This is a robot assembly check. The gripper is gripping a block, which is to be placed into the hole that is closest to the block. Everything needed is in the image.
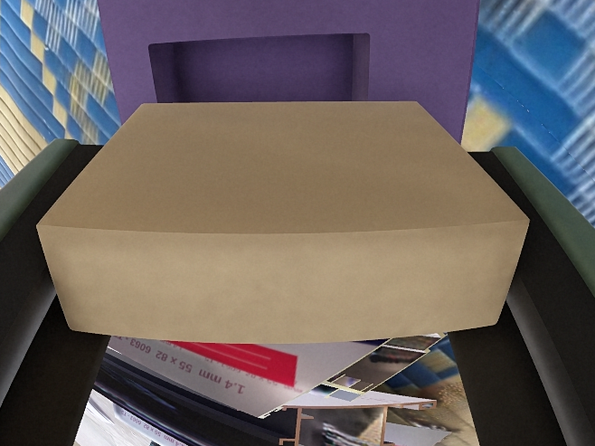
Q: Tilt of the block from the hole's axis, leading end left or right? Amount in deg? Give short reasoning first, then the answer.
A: Leading end at (280, 225)
30 mm back along its center line: (283, 344)
If it were straight, that would be at (282, 364)
The difference has a component of 0.2 px right
At about 7.42 px/mm, that's 0.2 / 7.42 = 0.0 mm
Its back end leans asin(0.0 / 30) = 0° that way
So: 0 deg
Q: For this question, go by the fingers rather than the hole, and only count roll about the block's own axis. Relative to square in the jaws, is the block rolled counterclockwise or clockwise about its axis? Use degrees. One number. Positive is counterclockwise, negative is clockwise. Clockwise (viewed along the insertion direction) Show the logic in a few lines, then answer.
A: Across its leading end, its midline runs from (154, 223) to (405, 221)
Square in the fingers, that would run from (154, 222) to (404, 222)
So it's rolled about 1° counterclockwise
So: +1
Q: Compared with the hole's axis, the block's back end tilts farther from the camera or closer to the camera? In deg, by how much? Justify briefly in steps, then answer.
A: If it were straight, the block would be seen about 42° from end-on
It's seen about 33° from end-on
Its back end leans 42 - 33 = 9° closer to the camera, so its leading end points farther from the camera
So: 9 deg closer
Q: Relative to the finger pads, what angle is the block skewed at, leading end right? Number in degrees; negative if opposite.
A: -2
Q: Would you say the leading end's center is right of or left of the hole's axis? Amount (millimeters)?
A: 3.7 mm right
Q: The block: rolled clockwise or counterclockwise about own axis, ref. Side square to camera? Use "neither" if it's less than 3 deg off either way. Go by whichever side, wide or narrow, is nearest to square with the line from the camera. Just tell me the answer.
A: neither
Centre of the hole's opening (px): (264, 135)
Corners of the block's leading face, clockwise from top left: (139, 103), (419, 101), (389, 312), (170, 314)
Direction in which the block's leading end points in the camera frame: [0.00, -0.32, 0.95]
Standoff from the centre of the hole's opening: 33.1 mm
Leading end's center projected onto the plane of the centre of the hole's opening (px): (278, 136)
